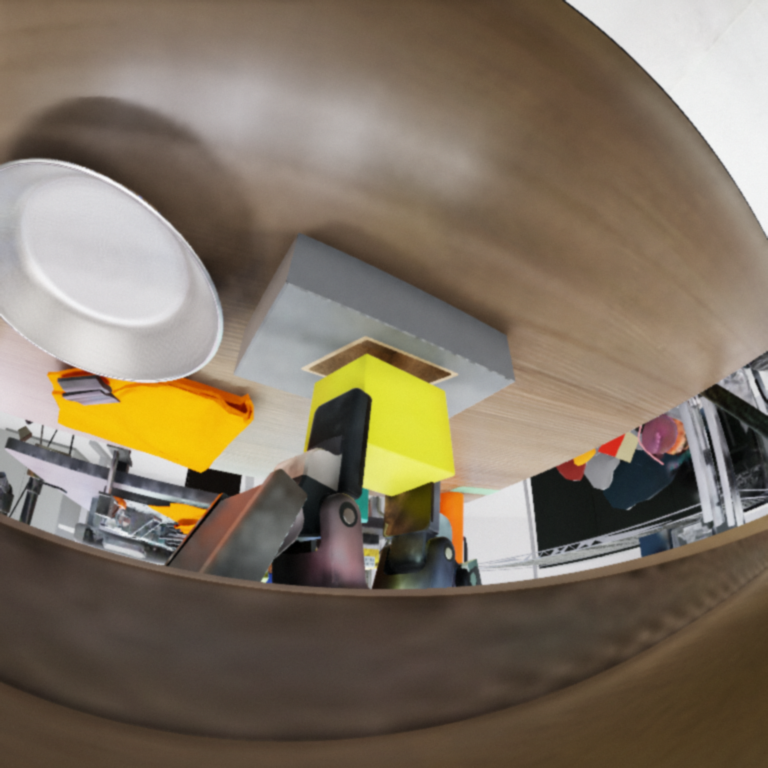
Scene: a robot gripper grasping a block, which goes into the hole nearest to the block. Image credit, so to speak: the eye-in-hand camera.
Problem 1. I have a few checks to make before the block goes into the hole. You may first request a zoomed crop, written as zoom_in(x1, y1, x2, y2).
zoom_in(230, 260, 530, 560)
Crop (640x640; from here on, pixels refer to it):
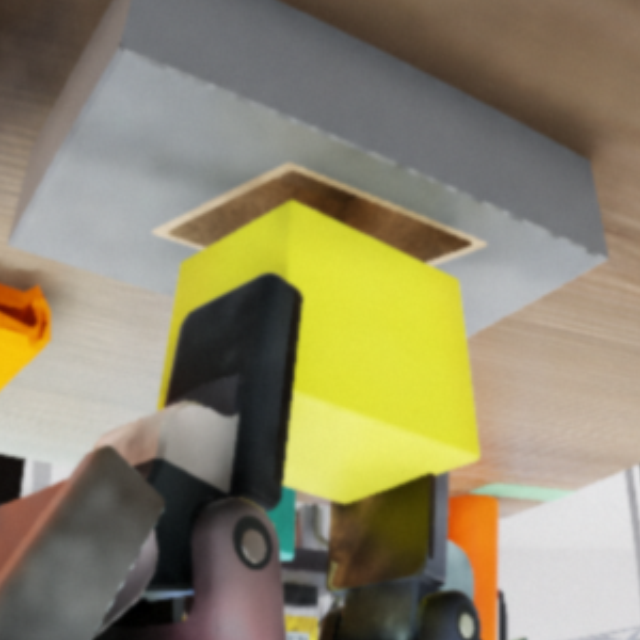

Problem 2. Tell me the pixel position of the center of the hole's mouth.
(320, 238)

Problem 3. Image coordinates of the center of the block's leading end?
(320, 271)

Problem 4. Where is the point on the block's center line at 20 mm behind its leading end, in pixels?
(319, 354)

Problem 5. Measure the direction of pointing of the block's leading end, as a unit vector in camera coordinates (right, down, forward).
[0.01, -0.73, 0.68]

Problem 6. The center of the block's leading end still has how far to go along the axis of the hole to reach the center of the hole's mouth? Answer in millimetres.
9 mm

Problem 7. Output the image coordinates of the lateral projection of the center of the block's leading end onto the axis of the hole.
(319, 277)

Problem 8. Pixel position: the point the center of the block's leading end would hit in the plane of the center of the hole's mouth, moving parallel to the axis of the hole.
(321, 231)

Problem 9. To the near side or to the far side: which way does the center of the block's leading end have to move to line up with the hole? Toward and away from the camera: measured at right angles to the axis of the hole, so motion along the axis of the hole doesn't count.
Far side

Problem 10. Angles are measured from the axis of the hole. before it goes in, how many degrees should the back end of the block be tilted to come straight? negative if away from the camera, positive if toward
-12.2°

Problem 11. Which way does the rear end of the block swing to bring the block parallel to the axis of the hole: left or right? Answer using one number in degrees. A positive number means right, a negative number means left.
-0.1
